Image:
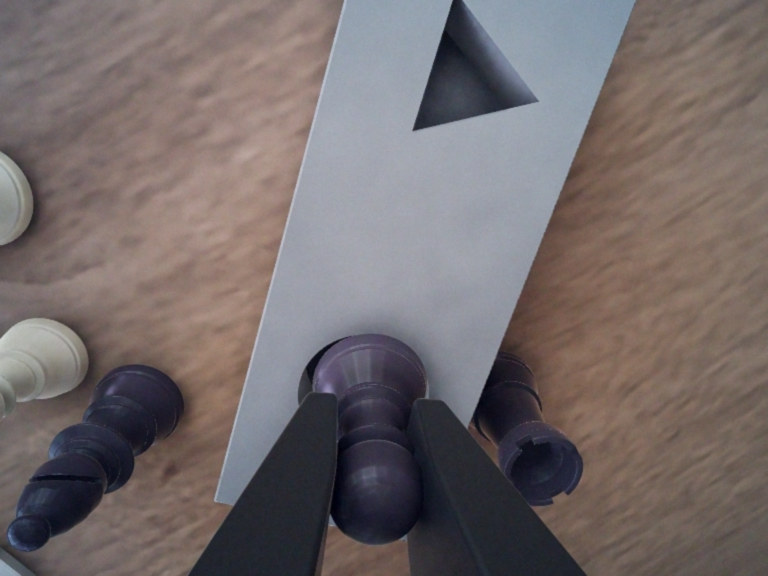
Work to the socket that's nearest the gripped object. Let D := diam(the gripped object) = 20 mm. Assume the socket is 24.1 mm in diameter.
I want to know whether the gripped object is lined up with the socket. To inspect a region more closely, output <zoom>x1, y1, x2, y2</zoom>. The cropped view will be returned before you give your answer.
<zoom>190, 196, 570, 576</zoom>
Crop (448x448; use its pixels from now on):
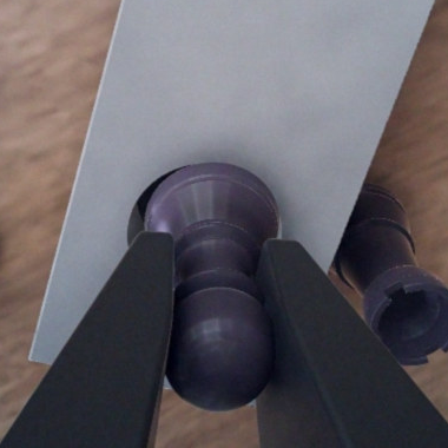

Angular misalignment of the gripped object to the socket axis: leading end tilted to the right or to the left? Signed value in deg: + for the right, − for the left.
1

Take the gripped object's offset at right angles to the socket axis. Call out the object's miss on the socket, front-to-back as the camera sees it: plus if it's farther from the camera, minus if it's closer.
-3.8 mm

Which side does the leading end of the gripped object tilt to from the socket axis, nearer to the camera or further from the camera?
Nearer

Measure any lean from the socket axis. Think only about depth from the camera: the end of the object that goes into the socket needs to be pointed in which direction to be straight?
Away from the camera

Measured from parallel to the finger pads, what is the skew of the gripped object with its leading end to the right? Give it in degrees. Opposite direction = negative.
2
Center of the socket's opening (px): (205, 235)
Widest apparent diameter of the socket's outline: 155 px
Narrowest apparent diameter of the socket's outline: 139 px
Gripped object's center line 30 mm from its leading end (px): (220, 379)
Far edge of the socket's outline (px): (210, 303)
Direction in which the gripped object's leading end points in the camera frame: [-0.05, -0.32, 0.94]
